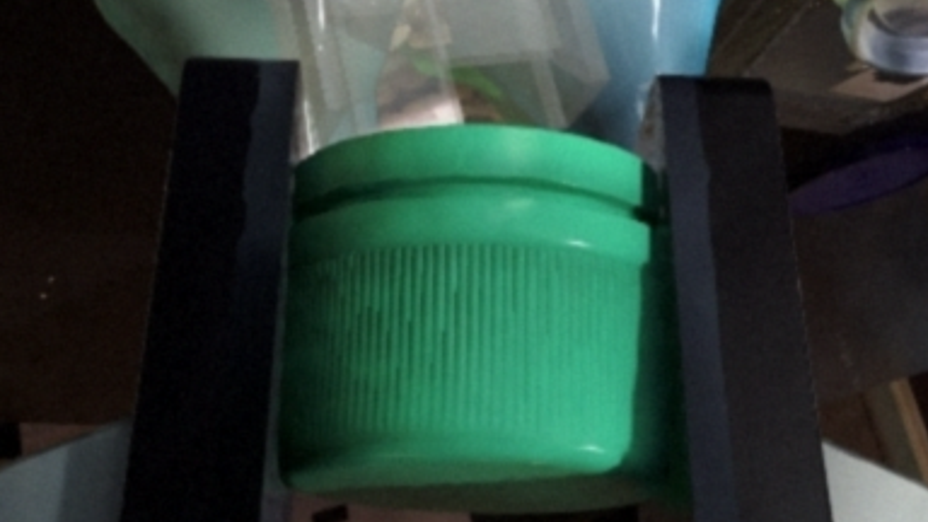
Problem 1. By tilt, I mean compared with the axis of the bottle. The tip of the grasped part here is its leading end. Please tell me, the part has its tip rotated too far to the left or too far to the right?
Too far to the right.

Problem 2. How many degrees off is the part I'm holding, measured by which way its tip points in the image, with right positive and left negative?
14°

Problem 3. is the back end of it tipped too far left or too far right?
left

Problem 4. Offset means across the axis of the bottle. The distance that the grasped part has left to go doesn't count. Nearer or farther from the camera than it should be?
farther

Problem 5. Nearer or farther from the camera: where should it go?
nearer
